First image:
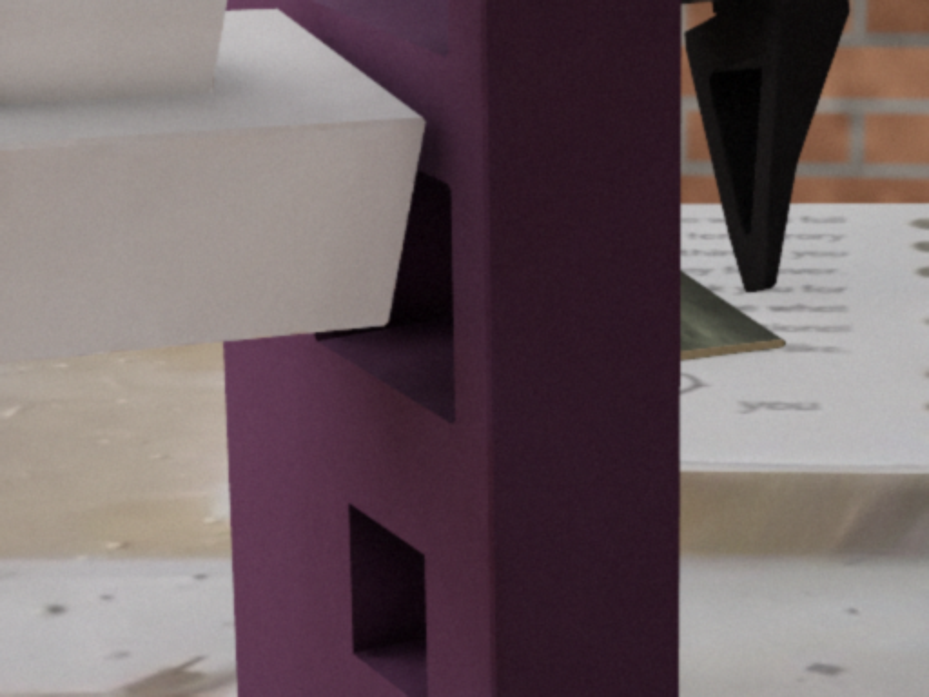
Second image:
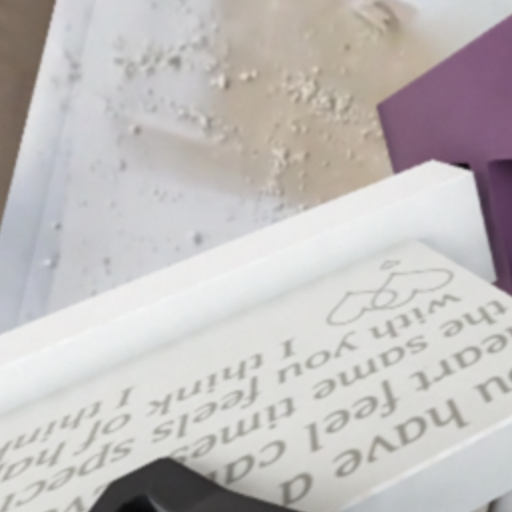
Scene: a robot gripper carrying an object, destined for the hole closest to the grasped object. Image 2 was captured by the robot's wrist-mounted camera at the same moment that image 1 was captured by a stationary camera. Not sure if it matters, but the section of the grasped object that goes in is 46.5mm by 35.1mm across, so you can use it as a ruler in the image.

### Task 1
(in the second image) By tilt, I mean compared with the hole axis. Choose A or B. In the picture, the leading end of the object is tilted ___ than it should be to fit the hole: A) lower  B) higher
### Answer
B
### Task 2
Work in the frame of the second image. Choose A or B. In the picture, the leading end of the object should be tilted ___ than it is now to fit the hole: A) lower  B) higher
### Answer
A
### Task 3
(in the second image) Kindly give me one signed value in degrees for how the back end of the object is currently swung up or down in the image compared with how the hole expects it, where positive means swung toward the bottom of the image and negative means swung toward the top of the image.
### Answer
+6°
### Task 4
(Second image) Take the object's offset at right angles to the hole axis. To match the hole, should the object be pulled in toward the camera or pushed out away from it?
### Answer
Pushed out
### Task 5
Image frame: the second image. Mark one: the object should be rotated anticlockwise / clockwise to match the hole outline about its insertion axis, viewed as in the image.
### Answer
anticlockwise
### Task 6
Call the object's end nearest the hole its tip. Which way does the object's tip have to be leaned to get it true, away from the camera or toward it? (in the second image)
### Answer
Toward
